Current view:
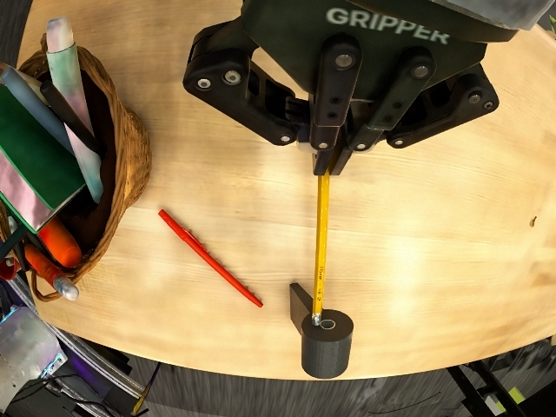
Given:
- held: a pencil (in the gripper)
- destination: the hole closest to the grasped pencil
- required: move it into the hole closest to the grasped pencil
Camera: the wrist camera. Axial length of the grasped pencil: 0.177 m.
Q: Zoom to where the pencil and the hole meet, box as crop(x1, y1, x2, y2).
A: crop(270, 260, 370, 360)
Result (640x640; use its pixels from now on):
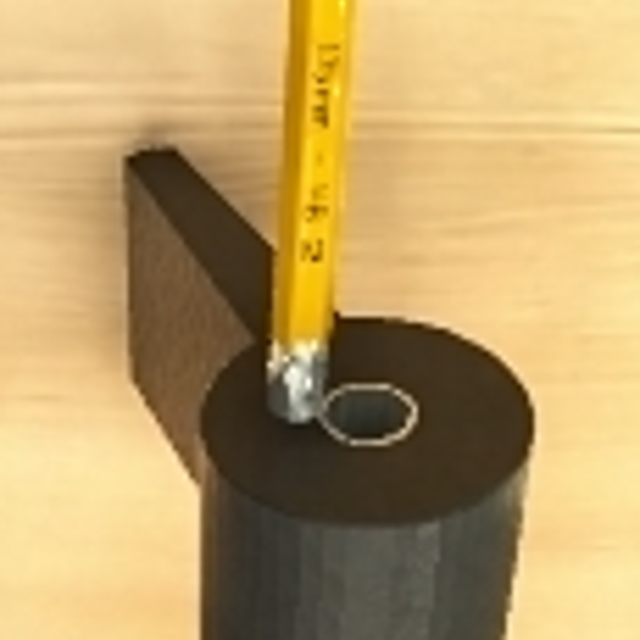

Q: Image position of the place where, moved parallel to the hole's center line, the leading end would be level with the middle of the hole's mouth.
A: [295, 412]

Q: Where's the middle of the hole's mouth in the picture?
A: [367, 413]

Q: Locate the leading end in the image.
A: [296, 402]

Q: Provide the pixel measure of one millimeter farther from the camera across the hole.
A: 4.6

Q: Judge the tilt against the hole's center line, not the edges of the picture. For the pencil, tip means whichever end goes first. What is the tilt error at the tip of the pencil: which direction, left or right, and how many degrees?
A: Left, 2.0°

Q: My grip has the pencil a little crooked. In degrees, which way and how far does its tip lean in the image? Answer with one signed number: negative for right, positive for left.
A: 2.0°

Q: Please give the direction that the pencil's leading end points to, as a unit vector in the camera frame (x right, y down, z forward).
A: [0.02, 0.95, 0.32]

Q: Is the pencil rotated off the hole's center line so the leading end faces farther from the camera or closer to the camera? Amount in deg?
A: farther, 3.7°

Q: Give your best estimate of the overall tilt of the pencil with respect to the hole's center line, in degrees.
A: 4.2°
